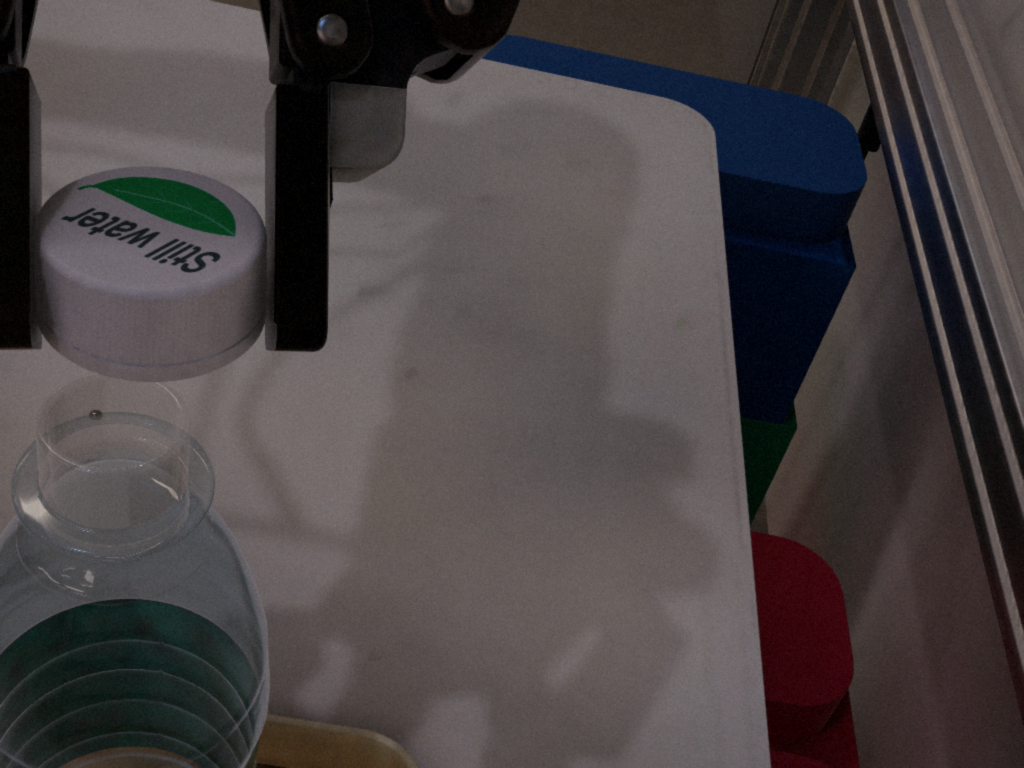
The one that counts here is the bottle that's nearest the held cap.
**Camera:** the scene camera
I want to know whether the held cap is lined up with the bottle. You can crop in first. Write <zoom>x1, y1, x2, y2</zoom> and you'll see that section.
<zoom>0, 180, 520, 700</zoom>
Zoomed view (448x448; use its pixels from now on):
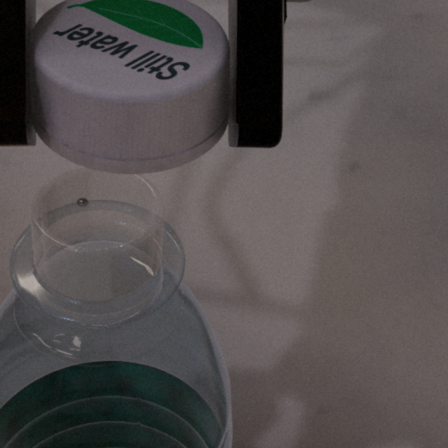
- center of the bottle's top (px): (98, 206)
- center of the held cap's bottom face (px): (132, 111)
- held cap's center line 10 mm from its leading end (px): (131, 64)
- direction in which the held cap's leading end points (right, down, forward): [-0.17, 0.74, 0.65]
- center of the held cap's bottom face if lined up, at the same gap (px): (95, 70)
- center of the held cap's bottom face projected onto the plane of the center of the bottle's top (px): (130, 246)
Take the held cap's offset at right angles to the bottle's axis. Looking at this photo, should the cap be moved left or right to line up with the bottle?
It should be moved left.
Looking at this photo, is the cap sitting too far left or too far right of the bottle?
It's sitting too far right.
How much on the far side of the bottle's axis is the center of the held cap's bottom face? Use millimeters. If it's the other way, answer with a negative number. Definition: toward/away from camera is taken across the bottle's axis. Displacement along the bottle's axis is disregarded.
-11
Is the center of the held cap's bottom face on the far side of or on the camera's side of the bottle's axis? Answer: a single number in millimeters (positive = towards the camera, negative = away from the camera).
11
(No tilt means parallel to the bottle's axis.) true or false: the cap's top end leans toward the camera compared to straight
false
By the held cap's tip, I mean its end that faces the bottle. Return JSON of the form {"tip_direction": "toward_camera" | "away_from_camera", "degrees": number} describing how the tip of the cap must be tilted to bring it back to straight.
{"tip_direction": "away_from_camera", "degrees": 2}
